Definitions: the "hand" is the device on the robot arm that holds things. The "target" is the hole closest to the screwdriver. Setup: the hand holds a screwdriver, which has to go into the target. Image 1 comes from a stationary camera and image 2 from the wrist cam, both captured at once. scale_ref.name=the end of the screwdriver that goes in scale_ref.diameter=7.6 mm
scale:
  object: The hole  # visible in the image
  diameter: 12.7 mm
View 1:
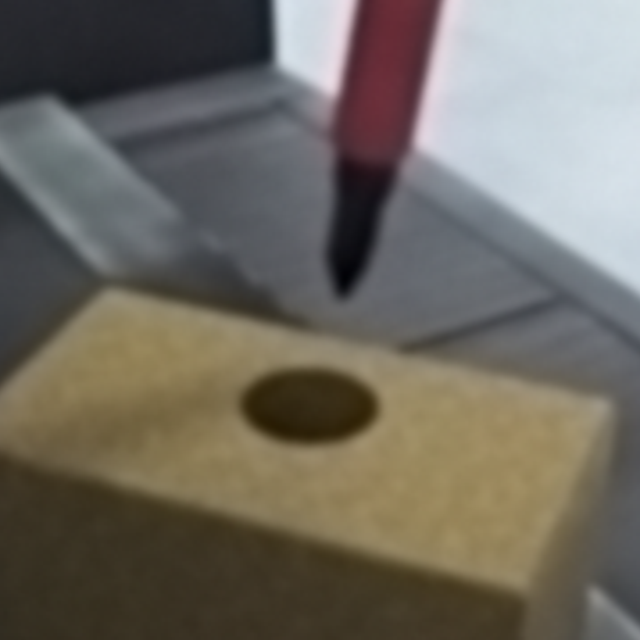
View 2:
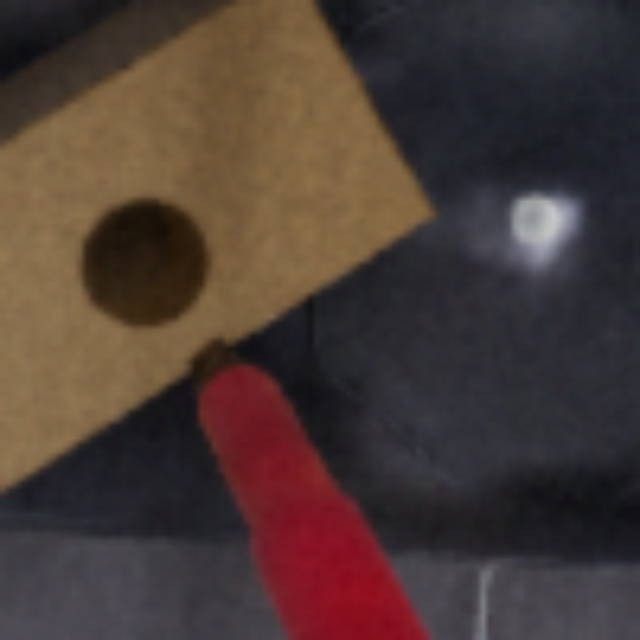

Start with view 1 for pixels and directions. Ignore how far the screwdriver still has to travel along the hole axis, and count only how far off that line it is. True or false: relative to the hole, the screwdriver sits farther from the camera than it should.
True

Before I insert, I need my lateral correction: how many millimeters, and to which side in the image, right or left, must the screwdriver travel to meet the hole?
2.8 mm, left

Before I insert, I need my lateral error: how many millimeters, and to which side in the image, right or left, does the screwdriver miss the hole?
2.8 mm, right

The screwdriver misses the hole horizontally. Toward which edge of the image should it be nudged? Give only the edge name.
left

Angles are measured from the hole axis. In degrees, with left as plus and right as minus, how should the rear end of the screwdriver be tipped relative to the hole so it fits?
+9°

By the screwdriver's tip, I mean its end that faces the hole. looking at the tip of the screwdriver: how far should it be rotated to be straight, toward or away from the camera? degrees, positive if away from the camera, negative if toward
+2°

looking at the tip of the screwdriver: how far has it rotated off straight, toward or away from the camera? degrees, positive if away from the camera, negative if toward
-2°
